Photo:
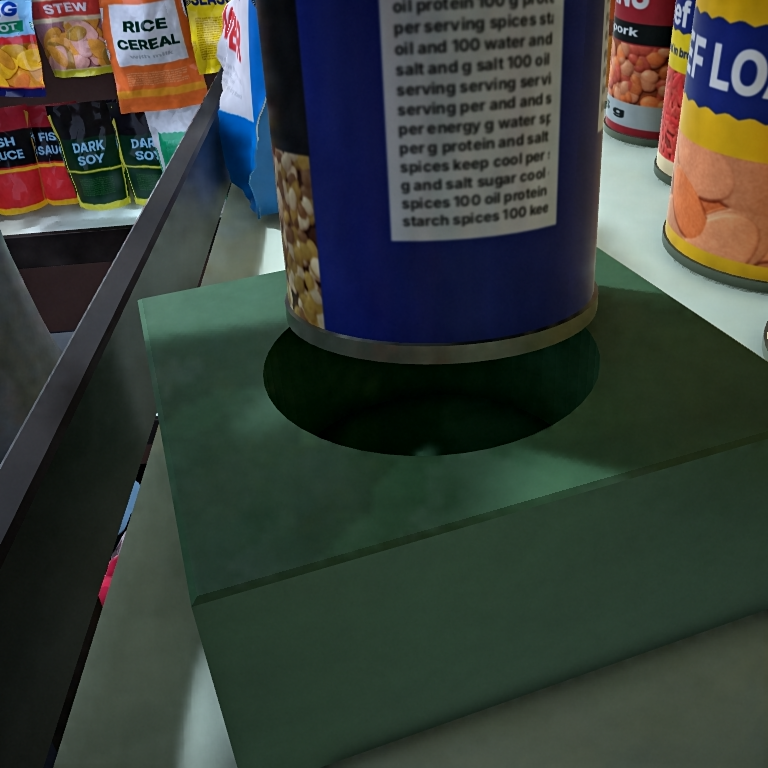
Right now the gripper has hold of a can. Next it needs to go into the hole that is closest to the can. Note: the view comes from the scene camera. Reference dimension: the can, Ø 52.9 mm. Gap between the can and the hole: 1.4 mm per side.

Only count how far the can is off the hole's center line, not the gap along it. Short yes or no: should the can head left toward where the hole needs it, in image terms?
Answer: Yes

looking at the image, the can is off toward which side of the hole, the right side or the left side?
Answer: the right side

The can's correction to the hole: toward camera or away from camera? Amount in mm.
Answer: Toward camera, 8 mm.

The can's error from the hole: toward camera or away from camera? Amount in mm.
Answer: Away from camera, 8 mm.

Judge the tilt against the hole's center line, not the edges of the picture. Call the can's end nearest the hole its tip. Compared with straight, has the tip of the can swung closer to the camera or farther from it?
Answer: closer

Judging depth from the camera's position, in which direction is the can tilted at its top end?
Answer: Away from the camera's position
